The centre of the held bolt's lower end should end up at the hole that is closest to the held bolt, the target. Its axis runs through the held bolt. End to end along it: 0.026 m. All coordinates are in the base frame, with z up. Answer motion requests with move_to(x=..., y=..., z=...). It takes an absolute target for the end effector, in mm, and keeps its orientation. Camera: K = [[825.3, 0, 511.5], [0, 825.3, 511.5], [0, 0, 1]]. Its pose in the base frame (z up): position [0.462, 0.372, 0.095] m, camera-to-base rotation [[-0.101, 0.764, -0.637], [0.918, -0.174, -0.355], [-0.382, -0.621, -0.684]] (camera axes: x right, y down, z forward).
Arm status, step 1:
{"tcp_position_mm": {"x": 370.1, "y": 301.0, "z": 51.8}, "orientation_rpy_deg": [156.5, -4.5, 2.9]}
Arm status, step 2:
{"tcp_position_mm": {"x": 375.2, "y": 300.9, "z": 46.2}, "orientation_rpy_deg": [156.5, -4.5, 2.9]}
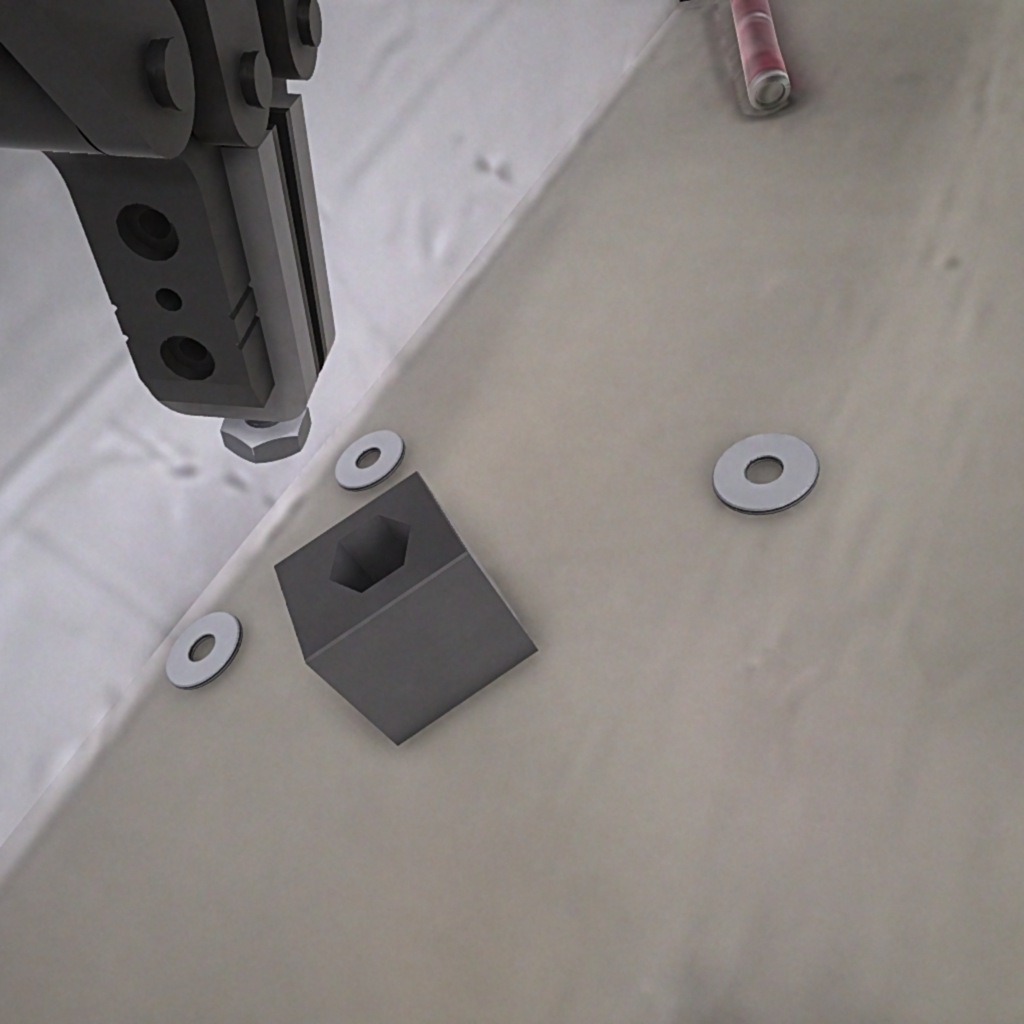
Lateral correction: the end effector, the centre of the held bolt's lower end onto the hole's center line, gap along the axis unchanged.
move_to(x=376.5, y=302.5, z=46.2)
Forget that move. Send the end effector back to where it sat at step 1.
move_to(x=370.1, y=301.0, z=51.8)
